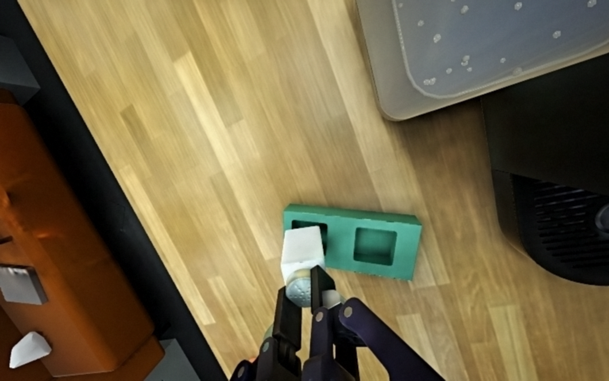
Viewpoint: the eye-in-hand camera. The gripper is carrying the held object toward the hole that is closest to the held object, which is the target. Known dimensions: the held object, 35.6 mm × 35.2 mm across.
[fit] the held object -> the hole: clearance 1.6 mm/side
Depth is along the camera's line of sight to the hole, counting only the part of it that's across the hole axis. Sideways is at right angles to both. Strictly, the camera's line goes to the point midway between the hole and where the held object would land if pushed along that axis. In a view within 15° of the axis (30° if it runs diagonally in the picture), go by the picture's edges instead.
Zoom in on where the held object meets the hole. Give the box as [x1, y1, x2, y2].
[230, 180, 350, 300]
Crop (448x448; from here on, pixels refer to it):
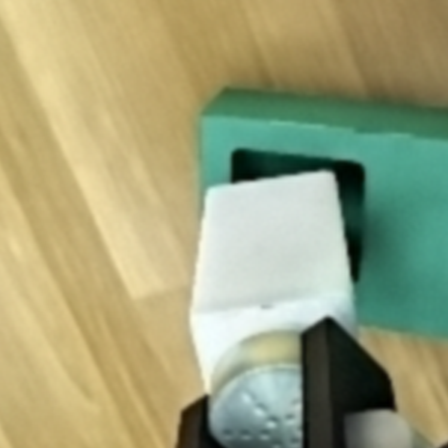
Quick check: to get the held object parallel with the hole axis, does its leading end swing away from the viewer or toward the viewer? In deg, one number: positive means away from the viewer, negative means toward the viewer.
1
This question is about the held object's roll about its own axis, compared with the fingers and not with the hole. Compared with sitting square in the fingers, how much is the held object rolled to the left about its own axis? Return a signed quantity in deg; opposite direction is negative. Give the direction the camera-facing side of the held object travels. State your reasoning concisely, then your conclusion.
Across its leading end, its midline runs from (216, 237) to (341, 219)
Square in the fingers, that would run from (231, 261) to (328, 193)
So it's rolled about 31° to the right
Answer: -31
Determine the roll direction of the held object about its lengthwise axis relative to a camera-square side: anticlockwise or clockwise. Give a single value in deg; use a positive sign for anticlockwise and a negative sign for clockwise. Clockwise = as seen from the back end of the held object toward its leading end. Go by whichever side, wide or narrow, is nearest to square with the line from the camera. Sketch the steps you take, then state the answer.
Across its leading end, its midline runs from (216, 237) to (341, 219)
Square to the camera, that would run from (215, 229) to (342, 226)
So it's rolled about 8° anticlockwise
Answer: 8
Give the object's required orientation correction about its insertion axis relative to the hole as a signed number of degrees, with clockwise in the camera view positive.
9°
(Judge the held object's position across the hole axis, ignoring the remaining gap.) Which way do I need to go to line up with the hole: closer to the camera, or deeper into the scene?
Closer to the camera.
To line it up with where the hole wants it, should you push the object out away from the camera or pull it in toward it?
Pull in
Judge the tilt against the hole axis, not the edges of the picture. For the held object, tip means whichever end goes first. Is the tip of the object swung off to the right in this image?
No.
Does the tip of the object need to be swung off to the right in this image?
Yes.
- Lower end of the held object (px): (279, 228)
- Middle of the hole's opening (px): (295, 216)
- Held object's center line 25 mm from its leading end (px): (280, 288)
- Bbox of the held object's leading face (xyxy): [204, 166, 349, 286]
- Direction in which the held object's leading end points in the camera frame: [-0.01, -0.37, 0.93]
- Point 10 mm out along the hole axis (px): (287, 233)
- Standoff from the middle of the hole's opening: 6.8 mm
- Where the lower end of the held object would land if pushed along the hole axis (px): (284, 217)
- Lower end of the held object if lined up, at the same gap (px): (290, 227)
